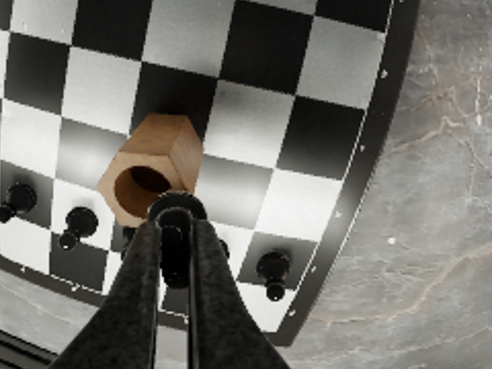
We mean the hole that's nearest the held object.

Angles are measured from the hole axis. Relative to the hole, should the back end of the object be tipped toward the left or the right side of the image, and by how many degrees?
Toward the left side, 7 degrees

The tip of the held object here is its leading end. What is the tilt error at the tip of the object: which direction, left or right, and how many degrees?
Left, 7°

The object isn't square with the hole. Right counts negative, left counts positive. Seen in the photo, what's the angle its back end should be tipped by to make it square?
7°

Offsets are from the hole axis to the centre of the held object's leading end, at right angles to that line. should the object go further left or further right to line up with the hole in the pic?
further left

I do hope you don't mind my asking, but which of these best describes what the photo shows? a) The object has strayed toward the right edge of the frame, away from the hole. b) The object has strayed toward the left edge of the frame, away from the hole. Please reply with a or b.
a

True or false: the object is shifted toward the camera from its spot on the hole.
False

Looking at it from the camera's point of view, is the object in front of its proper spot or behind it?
behind

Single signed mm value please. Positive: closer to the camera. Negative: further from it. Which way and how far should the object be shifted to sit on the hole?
1.6
